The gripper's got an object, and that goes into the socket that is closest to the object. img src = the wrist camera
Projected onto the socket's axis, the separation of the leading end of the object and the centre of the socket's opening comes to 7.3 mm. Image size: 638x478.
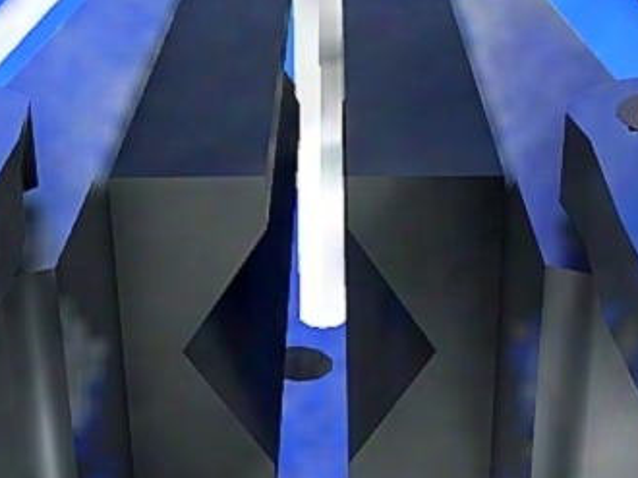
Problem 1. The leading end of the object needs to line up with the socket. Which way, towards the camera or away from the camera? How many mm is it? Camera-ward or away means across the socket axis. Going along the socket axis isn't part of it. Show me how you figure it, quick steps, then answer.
Leading end at (324, 315), socket at (299, 363)
Gap along the axis ≈ 7.3 mm
Pushed straight in, it lands at (320, 376)
Its miss has a component of 11.9 px towards the camera
Scale that way ≈ 5.08 px/mm
Offset = 11.9 / 5.08 = 2.3 mm
Answer: Away, 2.3 mm
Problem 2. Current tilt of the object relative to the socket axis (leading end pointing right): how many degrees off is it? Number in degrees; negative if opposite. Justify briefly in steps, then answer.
Leading end at (324, 315)
30 mm back along its center line: (318, 29)
If it were straight, that would be at (338, 31)
The difference has a component of 19.8 px left
At about 10.88 px/mm, that's 19.8 / 10.88 = 1.8 mm
Its rear end leans asin(1.8 / 30) = 3° that way, so its leading end points right
Answer: 3
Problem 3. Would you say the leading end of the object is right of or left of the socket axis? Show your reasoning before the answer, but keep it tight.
Leading end at (324, 315), socket at (299, 363)
Gap along the axis ≈ 7.3 mm
Pushed straight in, it lands at (320, 376)
Its miss has a component of 22.5 px right
Scale that way ≈ 9.52 px/mm
Offset = 22.5 / 9.52 = 2.4 mm
Answer: Right
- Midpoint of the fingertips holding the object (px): (320, 27)
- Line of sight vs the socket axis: 58°
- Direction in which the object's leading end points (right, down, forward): [0.02, 0.90, 0.43]
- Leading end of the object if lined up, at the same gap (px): (301, 303)
